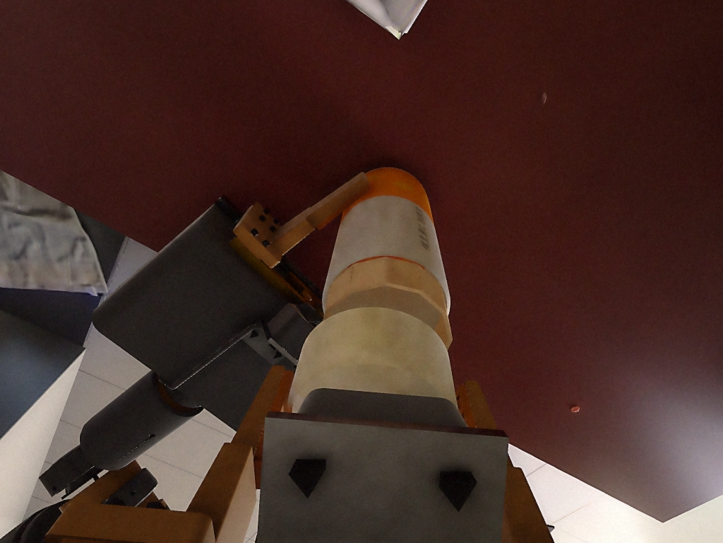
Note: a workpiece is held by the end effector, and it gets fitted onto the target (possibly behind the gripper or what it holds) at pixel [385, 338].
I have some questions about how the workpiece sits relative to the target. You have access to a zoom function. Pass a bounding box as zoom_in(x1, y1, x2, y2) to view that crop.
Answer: zoom_in(220, 270, 460, 510)
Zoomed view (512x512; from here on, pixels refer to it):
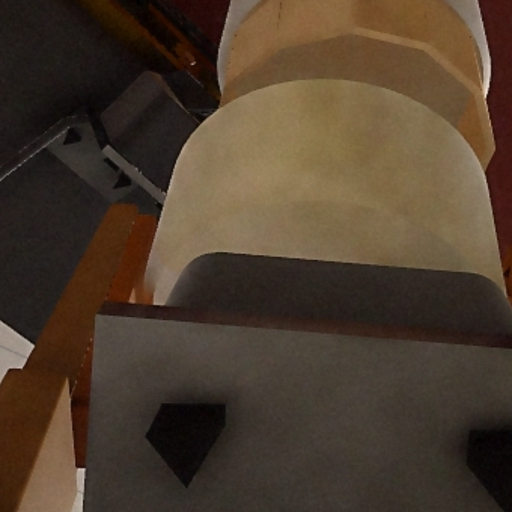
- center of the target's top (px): (351, 146)
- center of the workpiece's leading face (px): (328, 208)
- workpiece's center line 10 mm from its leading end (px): (325, 255)
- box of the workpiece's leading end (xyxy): [171, 78, 489, 317]
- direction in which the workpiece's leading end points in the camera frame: [0.06, -0.50, 0.86]
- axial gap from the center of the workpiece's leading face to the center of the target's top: 10 mm
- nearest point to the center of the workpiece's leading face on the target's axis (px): (351, 187)
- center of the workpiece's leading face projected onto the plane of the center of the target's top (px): (330, 166)
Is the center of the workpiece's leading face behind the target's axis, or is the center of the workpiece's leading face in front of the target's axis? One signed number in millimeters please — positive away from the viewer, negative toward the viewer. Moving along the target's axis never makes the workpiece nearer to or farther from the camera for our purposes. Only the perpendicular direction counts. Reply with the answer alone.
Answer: +5
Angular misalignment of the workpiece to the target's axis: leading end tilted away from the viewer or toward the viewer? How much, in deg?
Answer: away, 1°
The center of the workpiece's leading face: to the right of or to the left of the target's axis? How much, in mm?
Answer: left, 4 mm
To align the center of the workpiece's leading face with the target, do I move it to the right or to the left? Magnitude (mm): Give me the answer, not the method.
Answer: right, 4 mm
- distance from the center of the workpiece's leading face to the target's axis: 6 mm
